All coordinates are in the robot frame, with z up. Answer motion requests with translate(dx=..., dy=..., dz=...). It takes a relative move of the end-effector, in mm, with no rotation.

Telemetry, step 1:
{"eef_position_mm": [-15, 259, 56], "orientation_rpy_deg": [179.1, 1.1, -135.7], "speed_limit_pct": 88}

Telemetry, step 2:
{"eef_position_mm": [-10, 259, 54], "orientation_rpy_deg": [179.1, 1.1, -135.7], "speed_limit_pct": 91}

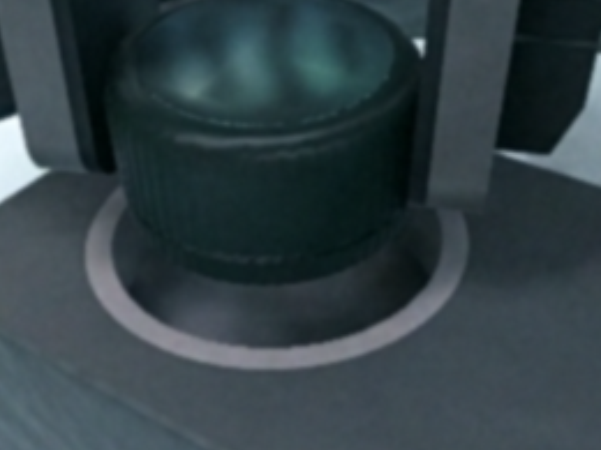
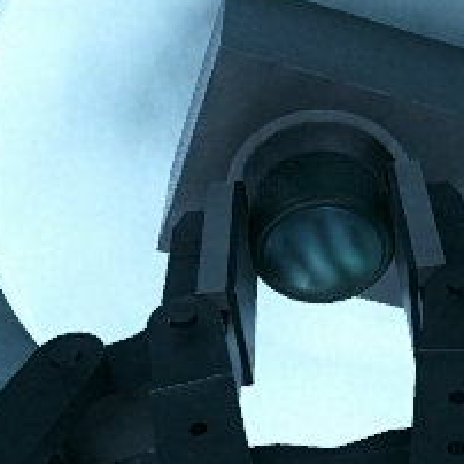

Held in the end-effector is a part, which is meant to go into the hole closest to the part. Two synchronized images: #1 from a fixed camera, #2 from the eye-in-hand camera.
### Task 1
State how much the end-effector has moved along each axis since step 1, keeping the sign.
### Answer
[5, 0, -2]

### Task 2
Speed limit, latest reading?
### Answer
91%

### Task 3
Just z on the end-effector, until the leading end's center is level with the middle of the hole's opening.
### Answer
translate(dx=0, dy=0, dz=-5)

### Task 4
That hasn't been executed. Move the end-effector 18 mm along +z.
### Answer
translate(dx=0, dy=0, dz=18)
